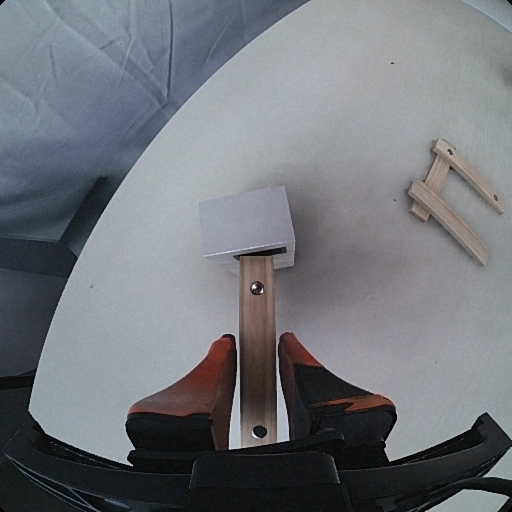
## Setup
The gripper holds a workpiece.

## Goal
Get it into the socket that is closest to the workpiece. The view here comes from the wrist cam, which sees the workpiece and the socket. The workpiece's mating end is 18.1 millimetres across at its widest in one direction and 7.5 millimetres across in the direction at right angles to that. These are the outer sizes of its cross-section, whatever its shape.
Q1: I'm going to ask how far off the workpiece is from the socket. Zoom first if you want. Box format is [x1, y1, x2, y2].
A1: [170, 200, 340, 370]
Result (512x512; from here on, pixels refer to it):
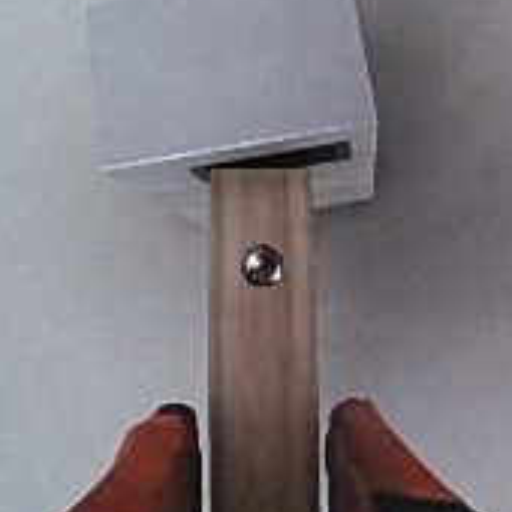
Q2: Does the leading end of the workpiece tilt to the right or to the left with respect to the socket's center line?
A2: right
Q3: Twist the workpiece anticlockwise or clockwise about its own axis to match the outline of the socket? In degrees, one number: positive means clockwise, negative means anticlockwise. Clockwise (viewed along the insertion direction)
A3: -11
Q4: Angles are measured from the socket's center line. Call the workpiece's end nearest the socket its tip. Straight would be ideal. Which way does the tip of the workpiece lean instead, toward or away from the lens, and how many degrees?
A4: Away from the lens, 9°
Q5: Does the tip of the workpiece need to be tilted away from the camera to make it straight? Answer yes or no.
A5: no
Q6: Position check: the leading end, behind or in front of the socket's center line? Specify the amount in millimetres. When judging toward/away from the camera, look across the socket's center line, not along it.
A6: Hard to tell from this view: somewhere between 9.0 mm in front and 3.0 mm behind. A closer look or another angle would help.
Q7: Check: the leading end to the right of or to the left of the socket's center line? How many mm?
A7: left, 2.7 mm
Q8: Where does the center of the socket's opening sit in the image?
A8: (272, 163)
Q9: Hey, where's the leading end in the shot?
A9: (259, 174)
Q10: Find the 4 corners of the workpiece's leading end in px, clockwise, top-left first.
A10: (209, 167), (310, 167), (306, 181), (210, 181)
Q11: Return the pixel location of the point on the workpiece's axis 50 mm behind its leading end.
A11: (264, 454)
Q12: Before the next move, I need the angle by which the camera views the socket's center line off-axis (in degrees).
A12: 78 deg
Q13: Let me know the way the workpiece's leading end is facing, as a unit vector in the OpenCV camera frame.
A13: [-0.01, -0.93, 0.36]
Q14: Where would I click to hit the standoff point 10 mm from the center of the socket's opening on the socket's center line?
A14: (281, 216)
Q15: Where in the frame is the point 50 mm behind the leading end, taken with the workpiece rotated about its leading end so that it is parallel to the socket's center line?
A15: (299, 447)
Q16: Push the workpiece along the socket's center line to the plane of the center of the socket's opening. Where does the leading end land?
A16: (258, 165)
